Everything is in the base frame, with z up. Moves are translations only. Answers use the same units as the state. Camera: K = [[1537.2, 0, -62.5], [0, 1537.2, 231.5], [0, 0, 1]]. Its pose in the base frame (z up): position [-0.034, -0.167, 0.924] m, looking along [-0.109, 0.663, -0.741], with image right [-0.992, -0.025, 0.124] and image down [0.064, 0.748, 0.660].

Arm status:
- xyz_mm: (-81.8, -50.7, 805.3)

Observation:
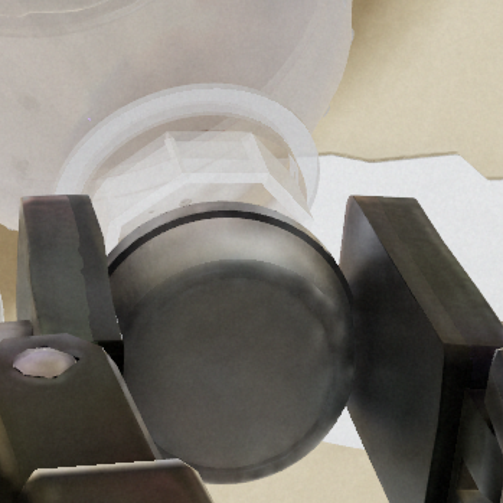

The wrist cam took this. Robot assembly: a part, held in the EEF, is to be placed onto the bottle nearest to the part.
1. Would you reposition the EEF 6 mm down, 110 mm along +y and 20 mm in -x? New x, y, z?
(-101.8, 59.3, 799.3)
